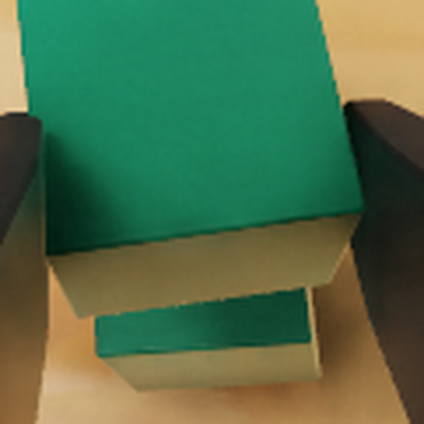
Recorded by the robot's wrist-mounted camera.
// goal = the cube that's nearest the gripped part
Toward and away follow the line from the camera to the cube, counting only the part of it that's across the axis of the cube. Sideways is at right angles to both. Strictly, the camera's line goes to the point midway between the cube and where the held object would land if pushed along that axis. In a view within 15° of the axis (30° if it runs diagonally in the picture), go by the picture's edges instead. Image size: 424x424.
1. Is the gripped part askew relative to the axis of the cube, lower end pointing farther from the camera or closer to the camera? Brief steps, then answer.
Lower end at (182, 180)
20 mm back along its center line: (180, 119)
If it were straight, that would be at (153, 115)
The difference has a component of 13.8 px closer to the camera
At about 8.95 px/mm, that's 13.8 / 8.95 = 1.5 mm
Its top leans asin(1.5 / 20) = 4° that way, so its lower end points farther from the camera
=> Farther
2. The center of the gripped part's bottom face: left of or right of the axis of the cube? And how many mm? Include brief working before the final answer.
Lower end at (182, 180), cube at (194, 243)
Gap along the axis ≈ 26.3 mm
Pushed straight on, it lands at (210, 243)
Its miss has a component of 15.0 px right
Scale that way ≈ 7.2 px/mm
Offset = 15.0 / 7.2 = 2.1 mm
=> 2.1 mm right
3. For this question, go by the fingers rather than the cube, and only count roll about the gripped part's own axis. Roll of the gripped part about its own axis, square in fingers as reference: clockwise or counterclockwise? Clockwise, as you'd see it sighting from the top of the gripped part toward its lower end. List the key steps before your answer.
Across its lower end, its midline runs from (60, 197) to (305, 162)
Square in the fingers, that would run from (59, 188) to (307, 172)
So it's rolled about 5° counterclockwise
=> Counterclockwise
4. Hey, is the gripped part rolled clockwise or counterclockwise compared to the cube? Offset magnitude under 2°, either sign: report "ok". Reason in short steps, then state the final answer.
Across its lower end, its midline runs from (60, 197) to (305, 162)
Matched to the cube, that would run from (59, 186) to (307, 174)
So it's rolled about 6° counterclockwise
=> Counterclockwise
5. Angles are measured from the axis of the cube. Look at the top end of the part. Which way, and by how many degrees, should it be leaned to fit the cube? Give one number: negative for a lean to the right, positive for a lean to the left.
+7°
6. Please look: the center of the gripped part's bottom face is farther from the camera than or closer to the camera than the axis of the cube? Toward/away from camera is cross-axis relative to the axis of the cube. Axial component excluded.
Closer
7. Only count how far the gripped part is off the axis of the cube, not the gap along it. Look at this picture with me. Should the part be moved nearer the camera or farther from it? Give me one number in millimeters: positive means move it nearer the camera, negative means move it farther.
-1.1 mm
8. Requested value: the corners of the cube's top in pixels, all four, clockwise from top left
(89, 153), (290, 134), (312, 343), (93, 357)
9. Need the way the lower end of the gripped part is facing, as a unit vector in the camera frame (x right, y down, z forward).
[0.09, 0.43, 0.90]
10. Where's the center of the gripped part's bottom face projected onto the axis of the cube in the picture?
(163, 180)
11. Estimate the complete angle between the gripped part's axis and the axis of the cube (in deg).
8
